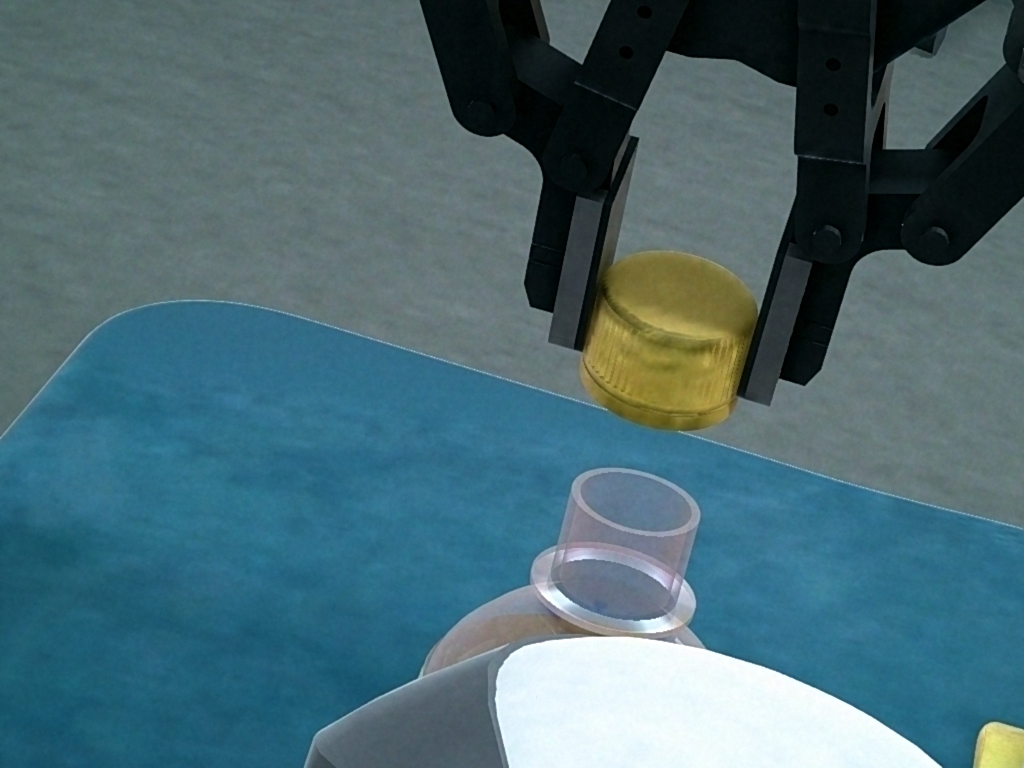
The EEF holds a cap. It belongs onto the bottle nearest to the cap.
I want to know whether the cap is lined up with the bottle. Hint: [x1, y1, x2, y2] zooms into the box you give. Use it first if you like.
[410, 270, 830, 690]
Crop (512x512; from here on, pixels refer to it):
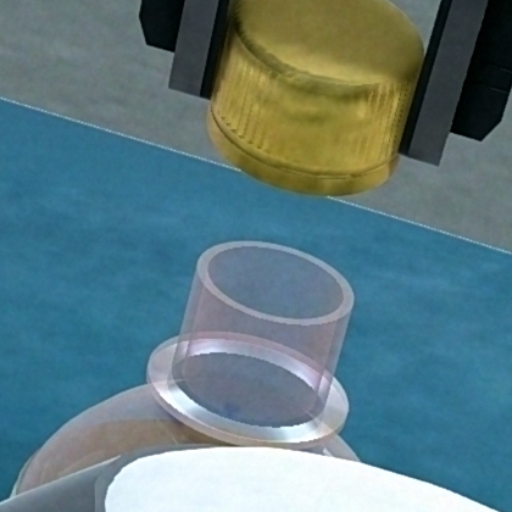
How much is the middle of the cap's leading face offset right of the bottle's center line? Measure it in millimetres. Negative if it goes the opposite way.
-1.8
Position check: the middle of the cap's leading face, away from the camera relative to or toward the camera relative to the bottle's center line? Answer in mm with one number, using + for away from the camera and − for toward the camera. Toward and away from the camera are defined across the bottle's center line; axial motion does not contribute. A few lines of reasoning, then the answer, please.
Lower end at (303, 135), bottle at (275, 281)
Gap along the axis ≈ 24.8 mm
Pushed straight on, it lands at (266, 272)
Its miss has a component of 6.1 px away from the camera
Scale that way ≈ 3.0 px/mm
Offset = 6.1 / 3.0 = 2.0 mm
Answer: 2.0
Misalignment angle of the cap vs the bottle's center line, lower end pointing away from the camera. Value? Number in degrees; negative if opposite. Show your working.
If it were straight, the cap would be seen about 64° from end-on
It's seen about 55° from end-on
Its top leans 64 - 55 = 9° toward the camera, so its lower end points away from the camera
Answer: 9
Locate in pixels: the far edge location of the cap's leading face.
(318, 81)
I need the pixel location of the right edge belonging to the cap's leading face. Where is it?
(400, 159)
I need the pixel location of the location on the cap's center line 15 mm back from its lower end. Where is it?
(323, 56)
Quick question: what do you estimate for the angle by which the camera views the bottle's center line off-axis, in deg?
62
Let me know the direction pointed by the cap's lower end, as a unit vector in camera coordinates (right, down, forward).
[-0.17, 0.79, 0.58]
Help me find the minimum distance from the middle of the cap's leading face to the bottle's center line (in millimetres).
2.7
